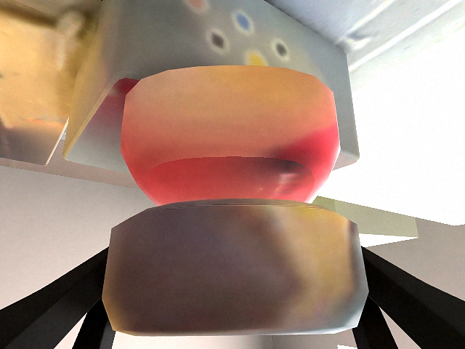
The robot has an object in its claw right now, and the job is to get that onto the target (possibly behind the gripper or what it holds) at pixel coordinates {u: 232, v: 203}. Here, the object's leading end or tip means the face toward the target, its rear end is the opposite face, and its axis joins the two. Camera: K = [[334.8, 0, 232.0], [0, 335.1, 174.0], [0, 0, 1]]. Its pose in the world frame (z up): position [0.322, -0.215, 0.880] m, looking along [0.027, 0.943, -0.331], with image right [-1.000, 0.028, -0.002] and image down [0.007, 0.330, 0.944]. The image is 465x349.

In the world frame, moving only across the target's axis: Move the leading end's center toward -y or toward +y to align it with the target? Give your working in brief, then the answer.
Move to the right ≈ 0.0 mm, along [-1.00, 0.03, 0.00]
Move away from the viewer ≈ 29.6 mm, along [0.03, 1.00, 0.00]
y: 0.0 × 0.03 + 29.6 × 1.0 = 29.6 mm
Answer: +y

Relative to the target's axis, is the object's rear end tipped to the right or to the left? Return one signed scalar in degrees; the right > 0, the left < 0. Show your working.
Leading end at (232, 251)
20 mm back along its center line: (233, 306)
If it were straight, that would be at (232, 307)
The difference has a component of 0.8 px to the right
At about 2.72 px/mm, that's 0.8 / 2.72 = 0.3 mm
Its rear end leans asin(0.3 / 20) = 1° that way, so its leading end points to the left
Answer: 1

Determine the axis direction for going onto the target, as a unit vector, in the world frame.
[0.00, 0.00, -1.00]

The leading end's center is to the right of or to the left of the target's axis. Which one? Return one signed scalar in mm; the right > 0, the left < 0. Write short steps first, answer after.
Leading end at (232, 251), target at (232, 203)
Gap along the axis ≈ 27.0 mm
Pushed straight on, it lands at (232, 185)
Its miss has a component of 0.0 px to the right
Scale that way ≈ 2.18 px/mm
Offset = 0.0 / 2.18 = 0.0 mm
Answer: 0.0

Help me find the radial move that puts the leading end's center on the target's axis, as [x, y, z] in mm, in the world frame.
[0.9, 29.6, 0.0]

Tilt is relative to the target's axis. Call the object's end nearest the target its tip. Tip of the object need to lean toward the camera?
Yes

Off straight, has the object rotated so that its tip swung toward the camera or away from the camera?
Away from the camera

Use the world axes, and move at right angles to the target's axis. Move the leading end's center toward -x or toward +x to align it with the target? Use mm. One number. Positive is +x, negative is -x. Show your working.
Move to the right ≈ 0.0 mm, along [-1.00, 0.03, 0.00]
Move away from the viewer ≈ 29.6 mm, along [0.03, 1.00, 0.00]
x: 0.0 × -1.0 + 29.6 × 0.03 = 0.9 mm
Answer: 0.9

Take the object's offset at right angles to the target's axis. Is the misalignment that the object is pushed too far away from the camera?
No
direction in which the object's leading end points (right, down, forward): [-0.01, -0.91, 0.42]
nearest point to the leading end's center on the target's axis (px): (232, 258)
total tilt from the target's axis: 6°
